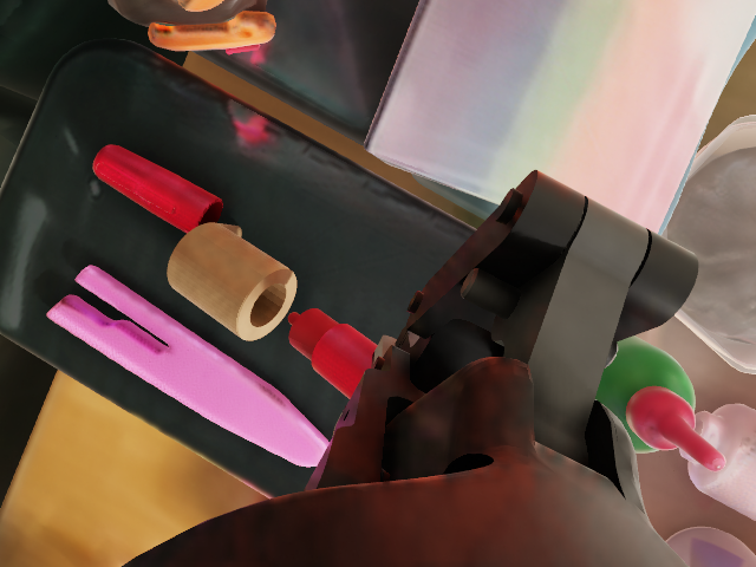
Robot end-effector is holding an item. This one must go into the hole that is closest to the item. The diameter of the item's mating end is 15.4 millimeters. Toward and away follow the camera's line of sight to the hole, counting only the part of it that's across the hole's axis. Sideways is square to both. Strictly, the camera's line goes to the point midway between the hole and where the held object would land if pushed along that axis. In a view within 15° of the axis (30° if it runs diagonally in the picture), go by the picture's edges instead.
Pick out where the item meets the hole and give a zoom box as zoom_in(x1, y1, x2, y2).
zoom_in(180, 200, 410, 430)
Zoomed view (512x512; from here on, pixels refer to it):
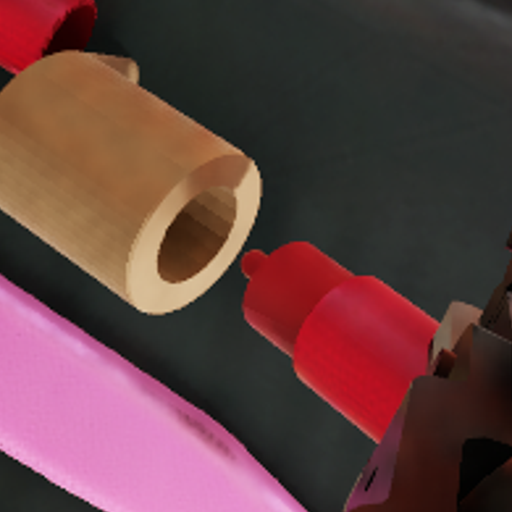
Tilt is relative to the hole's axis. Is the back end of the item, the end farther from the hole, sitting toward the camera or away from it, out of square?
Toward the camera
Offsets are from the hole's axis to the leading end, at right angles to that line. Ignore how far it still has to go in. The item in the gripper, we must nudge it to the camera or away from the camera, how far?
Away from the camera, 4 mm.
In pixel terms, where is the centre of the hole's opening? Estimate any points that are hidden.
[198, 234]
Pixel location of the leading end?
[245, 257]
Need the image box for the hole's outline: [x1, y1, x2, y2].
[156, 185, 237, 283]
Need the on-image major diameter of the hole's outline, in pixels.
113
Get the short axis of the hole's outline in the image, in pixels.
56
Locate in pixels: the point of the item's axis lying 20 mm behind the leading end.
[330, 322]
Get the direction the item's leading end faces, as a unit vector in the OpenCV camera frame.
[-0.70, -0.45, 0.55]
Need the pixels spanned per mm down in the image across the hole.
6.2
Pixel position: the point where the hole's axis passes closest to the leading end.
[250, 270]
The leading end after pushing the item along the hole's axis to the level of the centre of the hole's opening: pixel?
[192, 221]
